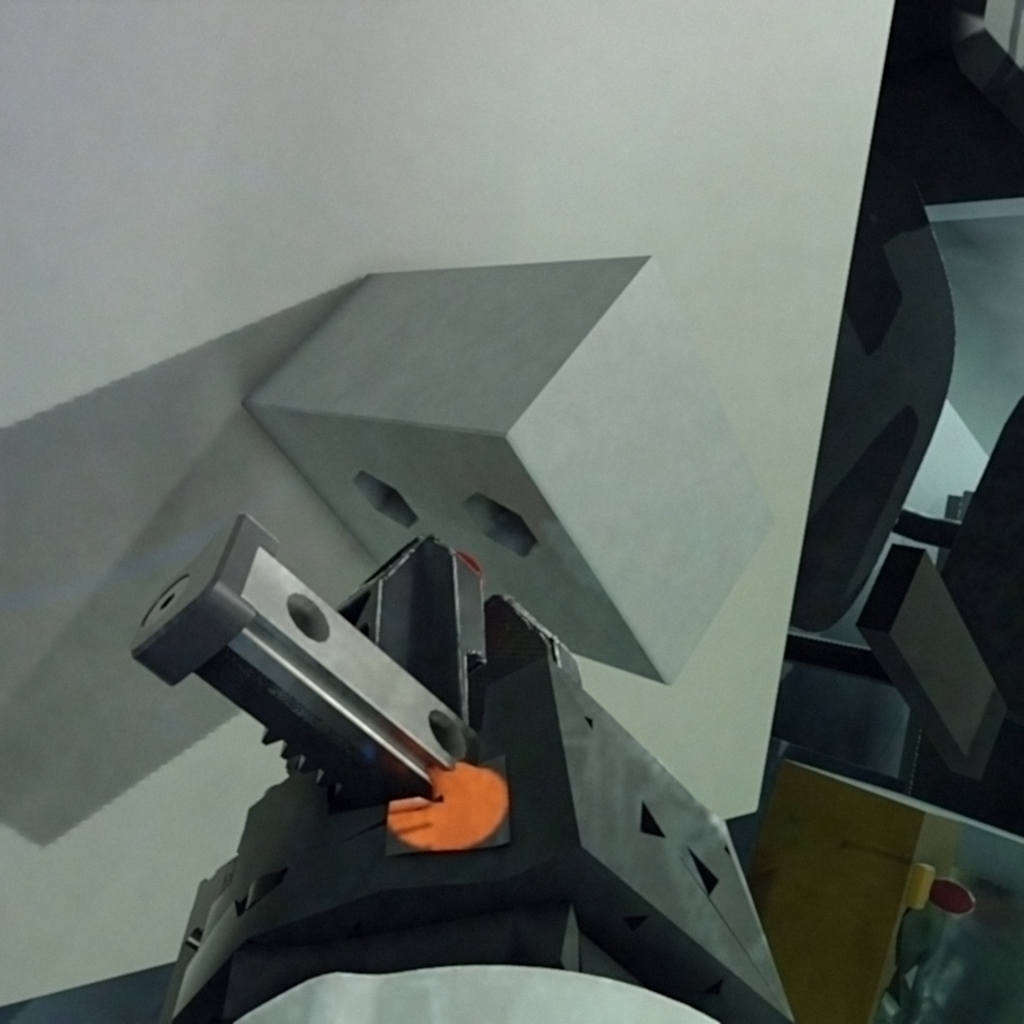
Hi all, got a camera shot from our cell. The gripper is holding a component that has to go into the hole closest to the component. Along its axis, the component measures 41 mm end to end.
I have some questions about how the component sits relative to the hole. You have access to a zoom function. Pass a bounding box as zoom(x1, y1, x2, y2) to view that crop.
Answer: zoom(390, 450, 560, 620)
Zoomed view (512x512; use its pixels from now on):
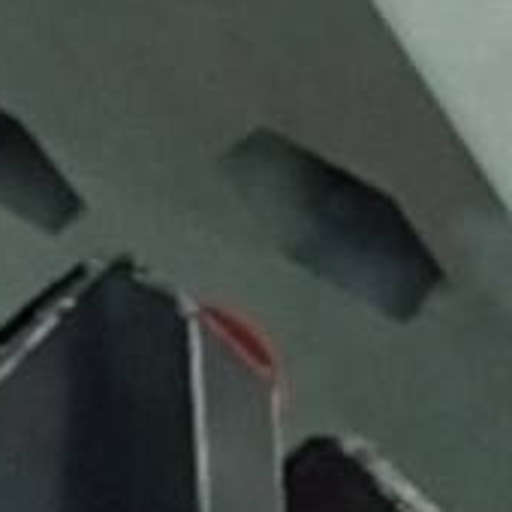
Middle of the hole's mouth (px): [335, 227]
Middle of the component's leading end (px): [244, 323]
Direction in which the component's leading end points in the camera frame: [0.61, -0.75, 0.25]
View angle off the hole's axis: 68°
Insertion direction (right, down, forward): [0.56, -0.72, 0.40]
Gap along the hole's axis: 8 mm
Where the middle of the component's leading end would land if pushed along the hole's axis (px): [310, 238]
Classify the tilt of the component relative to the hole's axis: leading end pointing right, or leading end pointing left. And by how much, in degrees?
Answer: Right, 1°
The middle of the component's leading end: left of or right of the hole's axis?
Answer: Left
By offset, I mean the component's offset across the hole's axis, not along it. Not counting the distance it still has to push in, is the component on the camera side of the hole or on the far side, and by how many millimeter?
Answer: On the far side, 4 mm.
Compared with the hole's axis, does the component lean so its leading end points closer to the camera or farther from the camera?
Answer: Closer
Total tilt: 9°
